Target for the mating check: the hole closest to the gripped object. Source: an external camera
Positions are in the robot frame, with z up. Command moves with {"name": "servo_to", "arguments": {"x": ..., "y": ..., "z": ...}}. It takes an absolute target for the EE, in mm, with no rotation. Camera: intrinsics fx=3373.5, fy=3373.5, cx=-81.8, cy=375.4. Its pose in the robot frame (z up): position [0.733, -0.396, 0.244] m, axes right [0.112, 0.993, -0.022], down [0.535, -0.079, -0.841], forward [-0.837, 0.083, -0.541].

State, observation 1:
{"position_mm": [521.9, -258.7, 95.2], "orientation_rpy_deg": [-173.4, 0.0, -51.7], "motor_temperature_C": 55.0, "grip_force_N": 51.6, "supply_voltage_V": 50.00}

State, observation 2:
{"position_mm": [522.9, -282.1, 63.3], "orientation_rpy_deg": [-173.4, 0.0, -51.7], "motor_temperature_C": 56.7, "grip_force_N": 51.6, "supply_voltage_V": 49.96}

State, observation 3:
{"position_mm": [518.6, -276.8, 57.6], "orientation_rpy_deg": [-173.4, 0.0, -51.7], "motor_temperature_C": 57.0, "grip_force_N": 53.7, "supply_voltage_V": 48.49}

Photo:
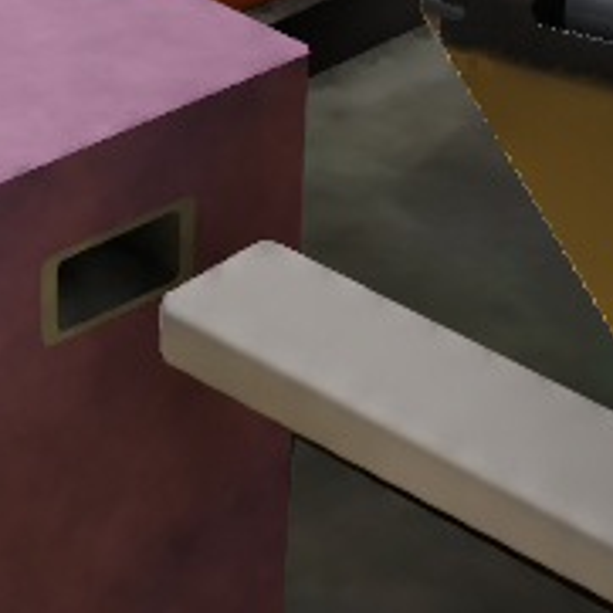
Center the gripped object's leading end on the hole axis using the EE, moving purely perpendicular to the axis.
{"name": "servo_to", "arguments": {"x": 519.9, "y": -278.8, "z": 56.7}}
